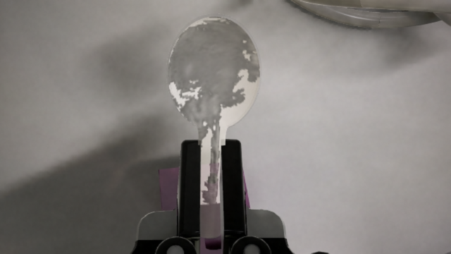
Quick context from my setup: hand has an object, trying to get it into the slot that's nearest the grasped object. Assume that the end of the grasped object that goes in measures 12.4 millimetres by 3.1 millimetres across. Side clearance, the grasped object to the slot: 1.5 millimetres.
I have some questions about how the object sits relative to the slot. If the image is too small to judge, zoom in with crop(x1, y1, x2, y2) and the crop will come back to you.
crop(160, 154, 260, 254)
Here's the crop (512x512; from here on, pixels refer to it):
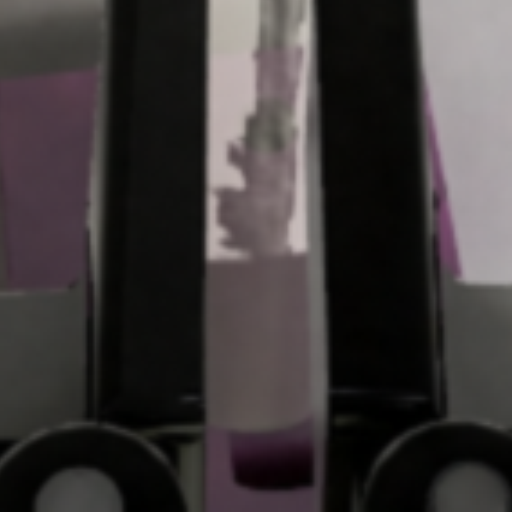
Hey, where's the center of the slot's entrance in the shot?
[315, 452]
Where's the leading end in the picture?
[248, 421]
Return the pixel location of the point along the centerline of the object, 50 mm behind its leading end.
[261, 98]
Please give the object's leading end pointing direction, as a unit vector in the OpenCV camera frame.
[-0.05, 0.67, 0.74]
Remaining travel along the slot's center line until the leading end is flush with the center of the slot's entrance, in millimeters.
Can't tell exactly when looking along the axis: roughly 0 to 15 mm. A look from the side would settle it.
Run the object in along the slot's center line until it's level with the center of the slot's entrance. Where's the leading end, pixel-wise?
[248, 428]
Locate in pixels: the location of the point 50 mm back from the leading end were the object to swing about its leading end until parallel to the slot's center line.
[264, 232]
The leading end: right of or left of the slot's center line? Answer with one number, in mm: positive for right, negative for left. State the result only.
-6.2
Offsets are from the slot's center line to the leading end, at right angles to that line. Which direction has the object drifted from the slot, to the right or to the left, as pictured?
It has drifted to the left.
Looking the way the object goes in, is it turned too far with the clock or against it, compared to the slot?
With it
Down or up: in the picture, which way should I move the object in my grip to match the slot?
down
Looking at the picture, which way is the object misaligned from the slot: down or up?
Up
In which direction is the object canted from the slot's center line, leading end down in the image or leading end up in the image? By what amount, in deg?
Down, 12°
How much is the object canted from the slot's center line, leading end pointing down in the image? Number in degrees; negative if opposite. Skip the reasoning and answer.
+12
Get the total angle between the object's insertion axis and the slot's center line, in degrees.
12°
